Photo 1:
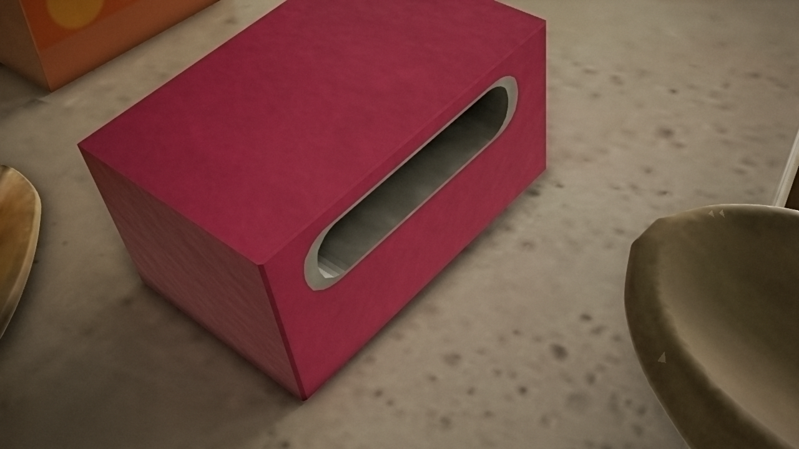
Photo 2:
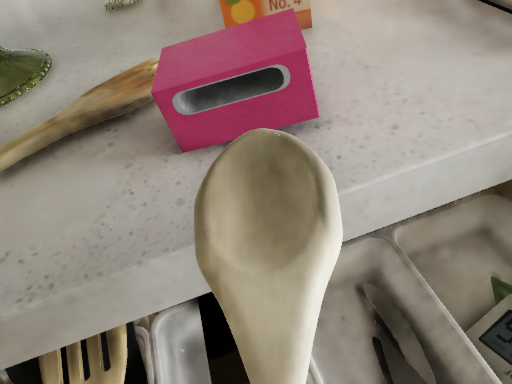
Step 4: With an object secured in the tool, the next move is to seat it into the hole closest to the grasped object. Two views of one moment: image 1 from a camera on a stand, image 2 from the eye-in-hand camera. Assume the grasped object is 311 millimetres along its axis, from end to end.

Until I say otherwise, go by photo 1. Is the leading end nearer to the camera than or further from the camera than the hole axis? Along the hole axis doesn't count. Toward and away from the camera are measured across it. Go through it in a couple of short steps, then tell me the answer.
Photo 1: leading end at [641, 234], hole at [419, 178]
Photo 2: leading end at [256, 132], hole at [230, 90]
Let g be the gap along the axis, d the offset away from photo 1's camera, and s the offset downward in photo 1
s ≈ -9.1 mm
In photo 1 it looks 38.5 mm out along the axis: 0.86 g + 0.52 d + 0.02 s = 38.5
In photo 2 it looks 10.6 mm across the axis (right is positive): 0.81 d - 0.58 s = 10.6
Solving: g = 41.0 mm, d = 6.6 mm
So: further
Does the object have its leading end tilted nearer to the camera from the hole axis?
yes
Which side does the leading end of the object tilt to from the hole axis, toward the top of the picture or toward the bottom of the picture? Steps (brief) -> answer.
Leading end at [641, 234]
20 mm back along its center line: [740, 304]
If it were straight, that would be at [748, 288]
The difference has a component of 18.4 px toward the bottom of the picture
At about 6.13 px/mm, that's 18.4 / 6.13 = 3.0 mm
Its back end leans asin(3.0 / 20) = 9° that way, so its leading end points toward the top of the picture
So: up
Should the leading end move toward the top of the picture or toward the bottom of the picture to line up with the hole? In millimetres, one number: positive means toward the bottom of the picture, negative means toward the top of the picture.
9.1
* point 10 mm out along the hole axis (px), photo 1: [460, 199]
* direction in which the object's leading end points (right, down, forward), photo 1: [-0.72, -0.57, 0.38]
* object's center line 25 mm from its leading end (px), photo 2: [261, 179]
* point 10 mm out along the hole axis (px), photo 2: [230, 101]
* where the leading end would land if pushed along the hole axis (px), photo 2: [251, 84]
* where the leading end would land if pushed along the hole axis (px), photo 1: [456, 143]
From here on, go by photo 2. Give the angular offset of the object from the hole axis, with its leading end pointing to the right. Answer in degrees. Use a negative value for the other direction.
0
